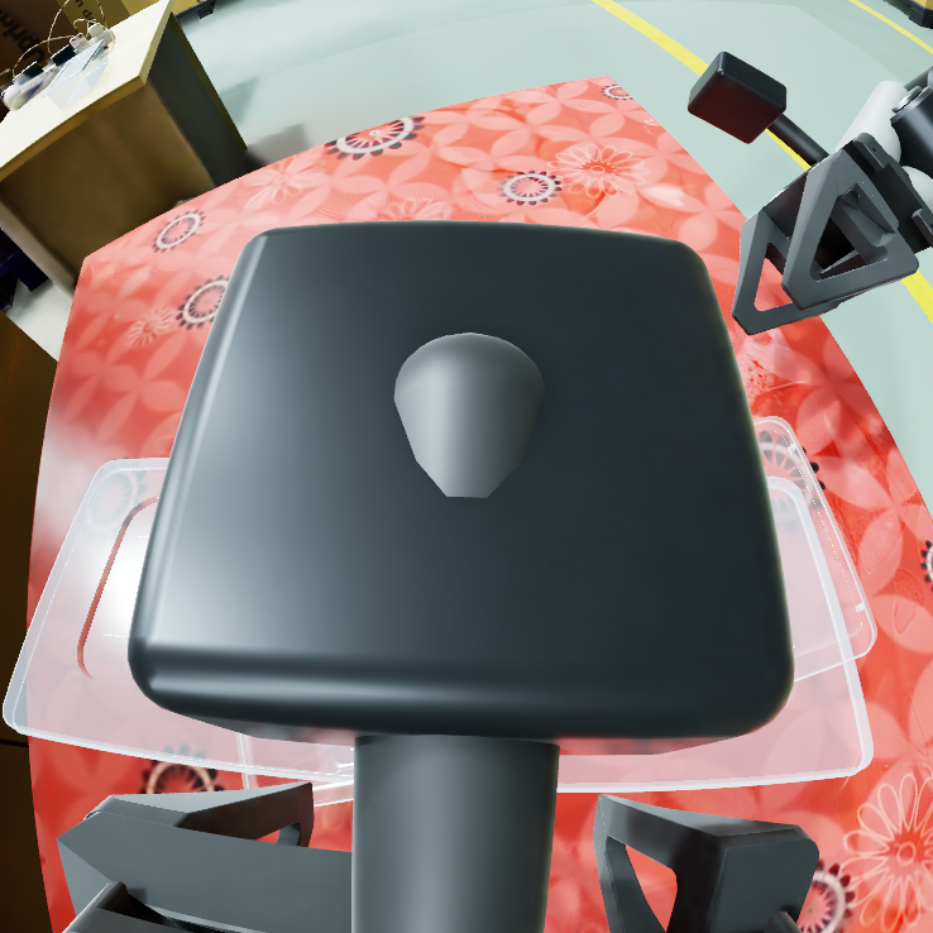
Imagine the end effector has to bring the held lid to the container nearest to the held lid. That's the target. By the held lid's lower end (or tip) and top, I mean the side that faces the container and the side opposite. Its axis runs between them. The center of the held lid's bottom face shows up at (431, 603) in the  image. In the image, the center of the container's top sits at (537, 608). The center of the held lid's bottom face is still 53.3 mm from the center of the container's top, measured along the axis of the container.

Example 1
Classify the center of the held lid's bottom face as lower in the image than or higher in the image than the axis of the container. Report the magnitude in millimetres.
Lower, 10.8 mm
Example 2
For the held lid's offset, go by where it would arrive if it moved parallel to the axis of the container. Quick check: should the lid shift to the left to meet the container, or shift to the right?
It should shift to the right.
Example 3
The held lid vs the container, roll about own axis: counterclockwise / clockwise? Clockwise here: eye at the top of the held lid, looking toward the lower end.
Clockwise
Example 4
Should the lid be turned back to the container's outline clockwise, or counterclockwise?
counterclockwise
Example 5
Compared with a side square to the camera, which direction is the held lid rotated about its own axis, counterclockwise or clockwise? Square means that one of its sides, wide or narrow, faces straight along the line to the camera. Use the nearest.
Clockwise
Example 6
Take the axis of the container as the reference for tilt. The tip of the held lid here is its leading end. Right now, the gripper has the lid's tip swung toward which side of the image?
Left
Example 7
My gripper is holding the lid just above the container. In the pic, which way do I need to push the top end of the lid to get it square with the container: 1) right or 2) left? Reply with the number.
2
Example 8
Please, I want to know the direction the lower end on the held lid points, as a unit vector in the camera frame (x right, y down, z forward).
[0.03, 0.54, 0.84]
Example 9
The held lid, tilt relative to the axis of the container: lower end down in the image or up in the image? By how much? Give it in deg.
Down, 14 degrees
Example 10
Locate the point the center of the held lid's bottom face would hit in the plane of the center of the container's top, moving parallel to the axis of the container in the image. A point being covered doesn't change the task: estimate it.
(460, 638)
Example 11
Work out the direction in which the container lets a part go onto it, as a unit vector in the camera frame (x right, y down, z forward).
[0.21, 0.30, 0.93]
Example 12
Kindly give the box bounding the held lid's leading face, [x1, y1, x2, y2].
[7, 469, 867, 773]
